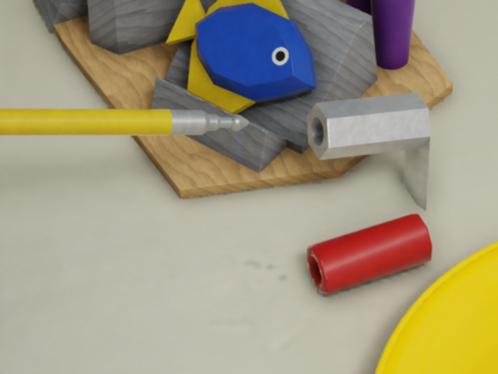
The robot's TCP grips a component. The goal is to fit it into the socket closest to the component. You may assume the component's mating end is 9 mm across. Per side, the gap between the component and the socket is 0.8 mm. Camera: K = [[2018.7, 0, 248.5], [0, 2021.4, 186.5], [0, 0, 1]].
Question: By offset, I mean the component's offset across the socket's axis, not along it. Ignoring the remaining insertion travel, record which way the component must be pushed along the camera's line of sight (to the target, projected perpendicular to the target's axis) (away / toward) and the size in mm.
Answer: Toward, 6.7 mm
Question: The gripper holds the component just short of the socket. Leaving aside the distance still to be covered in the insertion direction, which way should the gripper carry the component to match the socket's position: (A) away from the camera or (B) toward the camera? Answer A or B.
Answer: B
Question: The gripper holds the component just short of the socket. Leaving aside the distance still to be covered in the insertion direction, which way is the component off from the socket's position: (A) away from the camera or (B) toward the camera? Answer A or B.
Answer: A
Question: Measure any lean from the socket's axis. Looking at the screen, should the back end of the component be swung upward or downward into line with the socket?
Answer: downward
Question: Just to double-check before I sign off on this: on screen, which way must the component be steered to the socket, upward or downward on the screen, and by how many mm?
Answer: Downward, 5.9 mm
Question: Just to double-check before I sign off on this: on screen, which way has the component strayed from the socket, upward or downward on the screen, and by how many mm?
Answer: Upward, 5.9 mm
